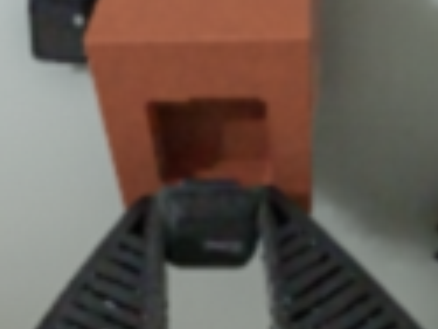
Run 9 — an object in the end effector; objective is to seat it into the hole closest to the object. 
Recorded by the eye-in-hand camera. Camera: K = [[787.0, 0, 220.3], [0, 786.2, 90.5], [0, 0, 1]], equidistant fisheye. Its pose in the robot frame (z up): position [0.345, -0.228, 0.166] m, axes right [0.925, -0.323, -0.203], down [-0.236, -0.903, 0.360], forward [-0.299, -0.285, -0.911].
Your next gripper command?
Tilt the object's tail end 8 degrees left, pivoting on its leading end. Twist it 10 degrees counterclockwise, as seen from its tail end. Shift the object 1.1 mm left and 10.3 mm to the near side. Then guide it straight in.
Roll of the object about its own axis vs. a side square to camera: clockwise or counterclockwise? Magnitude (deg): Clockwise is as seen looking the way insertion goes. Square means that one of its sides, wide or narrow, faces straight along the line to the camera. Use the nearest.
clockwise, 7 degrees
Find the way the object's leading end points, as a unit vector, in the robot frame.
[-0.13, 0.38, -0.92]
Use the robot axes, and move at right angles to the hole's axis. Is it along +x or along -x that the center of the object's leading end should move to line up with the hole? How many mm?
+x, 3.8 mm
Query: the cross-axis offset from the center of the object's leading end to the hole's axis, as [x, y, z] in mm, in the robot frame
[3.8, 9.0, 3.2]
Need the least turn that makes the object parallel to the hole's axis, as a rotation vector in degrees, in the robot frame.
[-3, -7, -2]
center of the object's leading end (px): x=208, y=198
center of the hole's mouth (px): x=210, y=144
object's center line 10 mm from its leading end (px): x=211, y=242
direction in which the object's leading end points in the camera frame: [-0.05, -0.64, 0.77]
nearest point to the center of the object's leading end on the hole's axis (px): x=208, y=157
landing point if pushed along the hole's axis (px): x=210, y=186
